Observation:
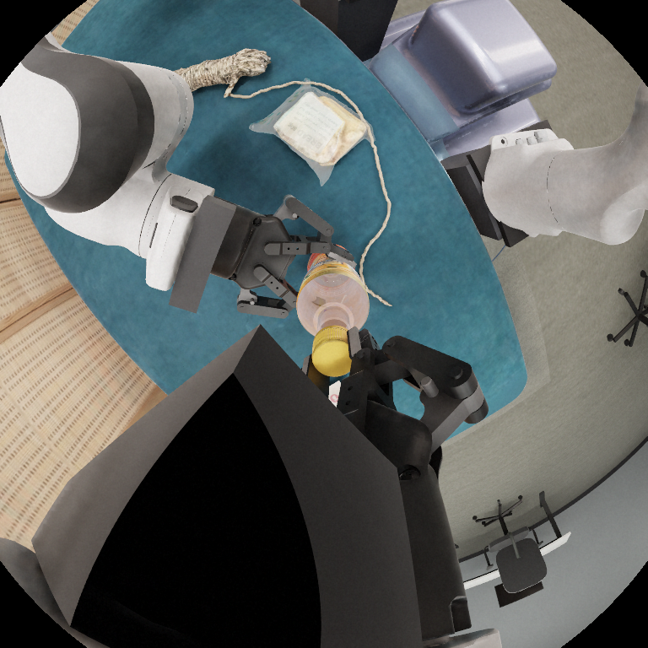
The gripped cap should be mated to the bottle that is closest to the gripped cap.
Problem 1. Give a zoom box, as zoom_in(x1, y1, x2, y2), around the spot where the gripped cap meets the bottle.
zoom_in(290, 310, 390, 410)
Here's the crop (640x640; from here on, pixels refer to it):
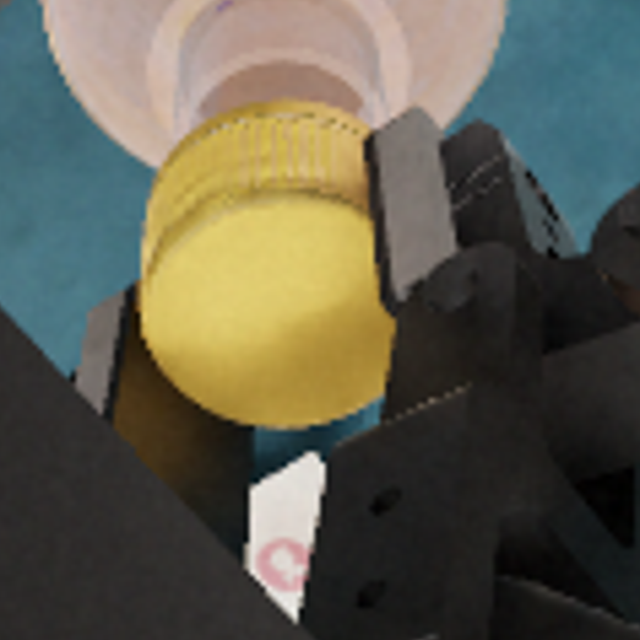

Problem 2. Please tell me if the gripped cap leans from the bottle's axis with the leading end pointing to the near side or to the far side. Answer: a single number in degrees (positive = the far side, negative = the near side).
1.3

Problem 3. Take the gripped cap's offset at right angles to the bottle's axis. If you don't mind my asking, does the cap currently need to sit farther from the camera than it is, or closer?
closer

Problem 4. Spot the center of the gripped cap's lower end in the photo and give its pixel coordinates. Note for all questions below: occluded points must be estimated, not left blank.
(283, 222)

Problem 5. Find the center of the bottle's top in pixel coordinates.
(282, 147)

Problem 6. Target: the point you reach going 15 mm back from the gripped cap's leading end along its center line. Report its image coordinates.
(284, 290)

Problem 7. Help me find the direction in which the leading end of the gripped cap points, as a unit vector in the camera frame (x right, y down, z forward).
[0.03, -0.41, 0.91]

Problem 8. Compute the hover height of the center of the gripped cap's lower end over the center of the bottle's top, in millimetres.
7.3

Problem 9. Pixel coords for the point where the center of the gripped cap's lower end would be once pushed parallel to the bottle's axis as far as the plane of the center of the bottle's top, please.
(282, 191)

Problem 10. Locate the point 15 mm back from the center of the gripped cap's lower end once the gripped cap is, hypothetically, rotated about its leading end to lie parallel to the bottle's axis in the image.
(285, 293)
